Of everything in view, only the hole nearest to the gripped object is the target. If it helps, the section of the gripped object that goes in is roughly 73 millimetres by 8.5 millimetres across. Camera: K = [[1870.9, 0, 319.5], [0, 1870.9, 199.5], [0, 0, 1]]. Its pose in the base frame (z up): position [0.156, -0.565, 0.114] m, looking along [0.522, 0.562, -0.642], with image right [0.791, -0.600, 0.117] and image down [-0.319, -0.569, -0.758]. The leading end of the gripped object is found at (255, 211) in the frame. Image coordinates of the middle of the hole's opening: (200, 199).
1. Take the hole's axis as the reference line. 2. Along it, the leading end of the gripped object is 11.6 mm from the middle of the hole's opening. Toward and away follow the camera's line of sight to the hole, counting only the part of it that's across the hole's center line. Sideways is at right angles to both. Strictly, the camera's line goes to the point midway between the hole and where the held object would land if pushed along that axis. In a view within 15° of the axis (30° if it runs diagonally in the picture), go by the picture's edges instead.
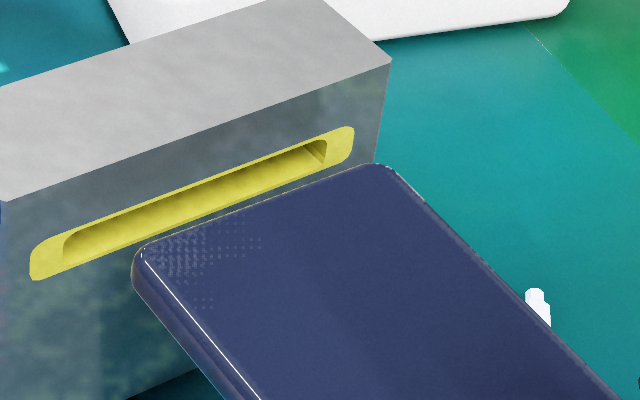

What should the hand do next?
Tilt the gripped object's tail end 3° up in the image, pivoting on its leading end. Shift the gripped object 0.0070 m down in the image and 0.0027 m closer to the camera. Then slide it straight in.
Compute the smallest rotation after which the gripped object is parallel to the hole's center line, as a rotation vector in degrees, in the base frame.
[-3, 0, 1]
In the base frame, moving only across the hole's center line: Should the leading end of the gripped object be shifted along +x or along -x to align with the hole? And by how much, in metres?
-x, 0.0072 m
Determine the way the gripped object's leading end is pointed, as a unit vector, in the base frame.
[0.02, 1.00, 0.05]
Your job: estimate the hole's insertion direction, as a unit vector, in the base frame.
[0.00, 1.00, 0.00]
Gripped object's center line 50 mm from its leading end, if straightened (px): (390, 344)
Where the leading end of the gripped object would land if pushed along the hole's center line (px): (226, 182)
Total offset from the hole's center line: 0.0075 m
